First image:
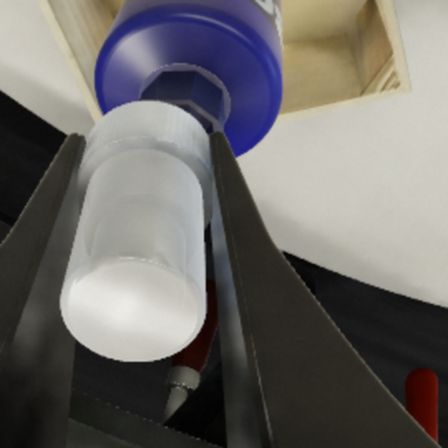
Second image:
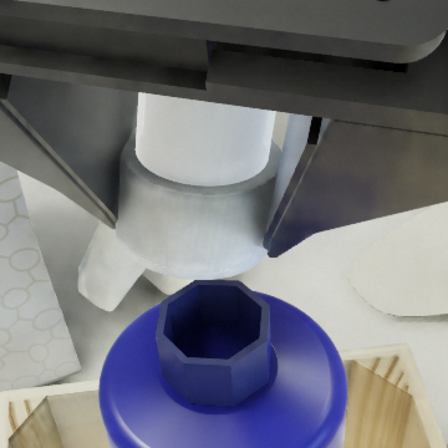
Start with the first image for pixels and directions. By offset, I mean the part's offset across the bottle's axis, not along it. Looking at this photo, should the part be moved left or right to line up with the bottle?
It should be moved right.

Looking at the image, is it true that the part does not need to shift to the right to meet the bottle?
No

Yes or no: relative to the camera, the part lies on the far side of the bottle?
No

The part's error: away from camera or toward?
Toward the camera.

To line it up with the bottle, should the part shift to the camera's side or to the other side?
the other side

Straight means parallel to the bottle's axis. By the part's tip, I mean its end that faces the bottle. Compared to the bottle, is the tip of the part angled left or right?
Left.

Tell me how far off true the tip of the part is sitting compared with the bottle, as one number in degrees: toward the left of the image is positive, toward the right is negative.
4.7°

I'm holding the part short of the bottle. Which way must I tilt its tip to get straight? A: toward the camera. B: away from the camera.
A
